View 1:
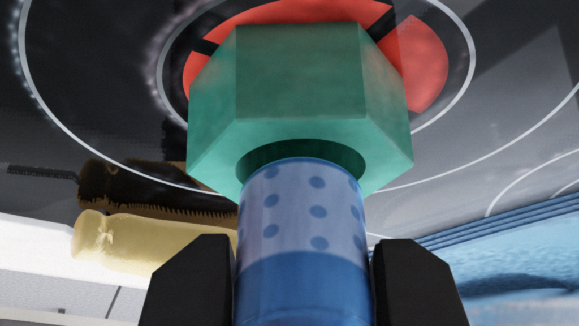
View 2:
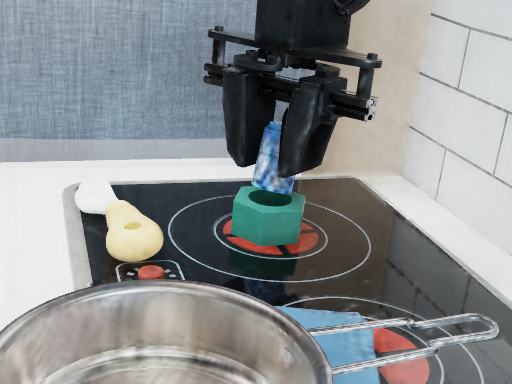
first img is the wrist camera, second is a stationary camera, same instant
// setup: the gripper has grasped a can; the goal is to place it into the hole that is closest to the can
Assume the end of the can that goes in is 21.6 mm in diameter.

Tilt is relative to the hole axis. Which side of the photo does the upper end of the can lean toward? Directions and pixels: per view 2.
The right.
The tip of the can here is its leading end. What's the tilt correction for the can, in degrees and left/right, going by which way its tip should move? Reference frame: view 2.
8° right
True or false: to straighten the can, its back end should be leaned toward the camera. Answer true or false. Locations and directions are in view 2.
true
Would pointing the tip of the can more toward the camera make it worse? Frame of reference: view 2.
Yes
